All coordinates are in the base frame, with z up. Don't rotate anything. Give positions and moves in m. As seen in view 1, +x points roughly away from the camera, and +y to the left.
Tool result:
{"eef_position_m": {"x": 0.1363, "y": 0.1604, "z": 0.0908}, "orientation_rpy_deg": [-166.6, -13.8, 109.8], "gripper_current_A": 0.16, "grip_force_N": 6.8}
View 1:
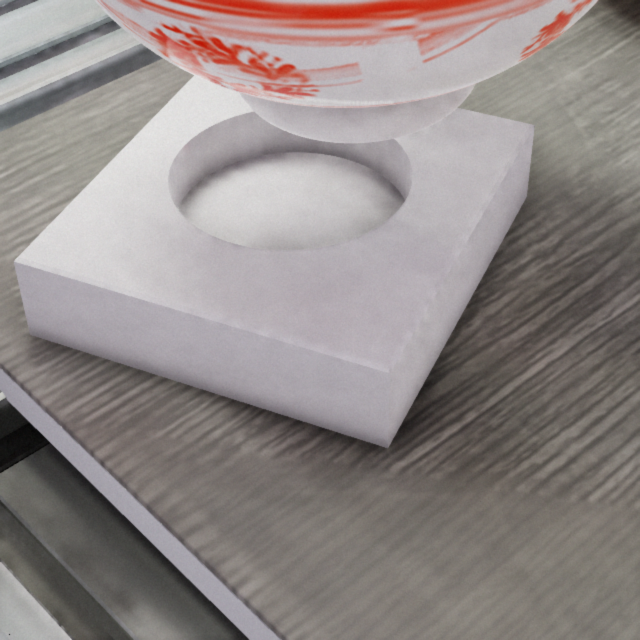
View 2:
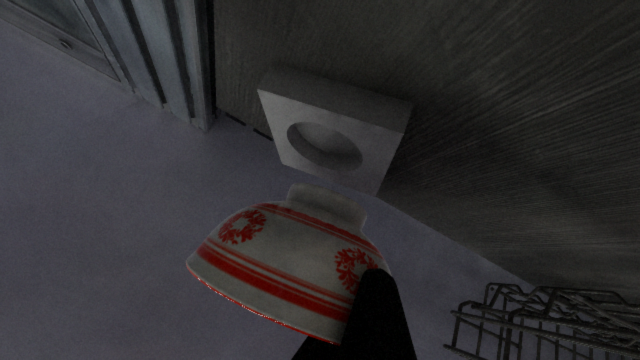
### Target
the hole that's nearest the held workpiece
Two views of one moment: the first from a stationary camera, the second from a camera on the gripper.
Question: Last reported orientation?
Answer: [-166.6, -13.8, 109.8]

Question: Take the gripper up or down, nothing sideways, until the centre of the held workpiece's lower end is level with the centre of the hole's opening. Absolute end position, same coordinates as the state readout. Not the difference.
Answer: {"x": 0.1363, "y": 0.1604, "z": 0.0599}

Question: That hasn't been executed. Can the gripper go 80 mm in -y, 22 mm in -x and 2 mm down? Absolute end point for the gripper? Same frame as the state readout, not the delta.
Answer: {"x": 0.1143, "y": 0.0804, "z": 0.0888}
